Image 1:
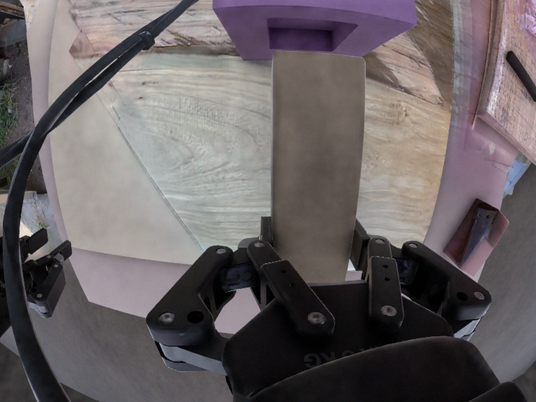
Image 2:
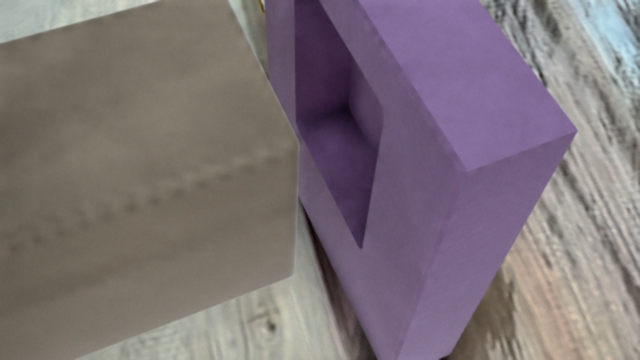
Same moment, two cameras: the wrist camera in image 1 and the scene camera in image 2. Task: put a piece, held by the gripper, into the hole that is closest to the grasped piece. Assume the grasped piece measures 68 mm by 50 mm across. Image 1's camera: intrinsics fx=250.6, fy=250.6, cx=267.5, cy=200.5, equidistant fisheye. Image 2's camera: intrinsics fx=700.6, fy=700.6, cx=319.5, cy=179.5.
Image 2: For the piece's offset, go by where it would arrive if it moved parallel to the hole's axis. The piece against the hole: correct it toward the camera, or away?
away

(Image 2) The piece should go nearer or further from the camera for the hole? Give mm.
Further, 3.8 mm.

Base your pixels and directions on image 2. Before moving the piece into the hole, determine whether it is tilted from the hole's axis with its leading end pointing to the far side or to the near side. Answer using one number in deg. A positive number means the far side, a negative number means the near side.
0.5

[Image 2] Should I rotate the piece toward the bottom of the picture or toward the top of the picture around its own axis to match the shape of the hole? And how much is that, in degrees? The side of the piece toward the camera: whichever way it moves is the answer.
up, 1.4°

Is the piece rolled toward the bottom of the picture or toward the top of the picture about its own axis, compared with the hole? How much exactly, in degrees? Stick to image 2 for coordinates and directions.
down, 1.4°
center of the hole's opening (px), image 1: [306, 37]
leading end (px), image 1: [310, 64]
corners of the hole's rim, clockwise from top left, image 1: [266, 17], [359, 24], [332, 51], [268, 49]
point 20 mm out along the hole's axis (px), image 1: [306, 65]
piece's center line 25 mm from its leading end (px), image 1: [310, 101]
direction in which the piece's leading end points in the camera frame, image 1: [0.00, -0.95, -0.32]
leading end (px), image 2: [263, 142]
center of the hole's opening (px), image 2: [330, 119]
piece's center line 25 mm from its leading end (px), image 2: [170, 173]
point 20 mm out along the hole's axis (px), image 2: [261, 142]
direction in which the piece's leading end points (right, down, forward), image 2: [0.92, -0.32, 0.24]
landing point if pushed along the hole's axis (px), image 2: [334, 118]
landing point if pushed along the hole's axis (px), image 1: [310, 36]

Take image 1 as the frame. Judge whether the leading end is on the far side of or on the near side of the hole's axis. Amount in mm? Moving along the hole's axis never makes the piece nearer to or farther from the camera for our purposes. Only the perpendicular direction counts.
near side, 2.8 mm

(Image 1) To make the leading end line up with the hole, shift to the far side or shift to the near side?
far side

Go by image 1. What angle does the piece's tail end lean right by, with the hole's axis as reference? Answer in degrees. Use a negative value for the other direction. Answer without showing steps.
0.0
